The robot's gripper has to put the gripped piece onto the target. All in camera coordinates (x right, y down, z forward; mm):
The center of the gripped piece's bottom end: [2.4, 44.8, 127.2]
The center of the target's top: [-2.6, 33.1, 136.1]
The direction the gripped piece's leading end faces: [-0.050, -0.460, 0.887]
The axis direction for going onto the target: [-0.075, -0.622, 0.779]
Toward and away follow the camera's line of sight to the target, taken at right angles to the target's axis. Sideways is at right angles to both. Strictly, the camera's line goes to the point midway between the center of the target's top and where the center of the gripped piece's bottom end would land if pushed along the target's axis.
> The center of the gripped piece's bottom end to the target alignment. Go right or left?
left
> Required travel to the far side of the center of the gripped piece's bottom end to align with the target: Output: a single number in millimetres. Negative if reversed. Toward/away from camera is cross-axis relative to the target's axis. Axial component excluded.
-3.7
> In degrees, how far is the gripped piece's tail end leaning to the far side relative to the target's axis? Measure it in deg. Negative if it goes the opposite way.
-11
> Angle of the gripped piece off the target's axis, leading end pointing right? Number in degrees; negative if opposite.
1
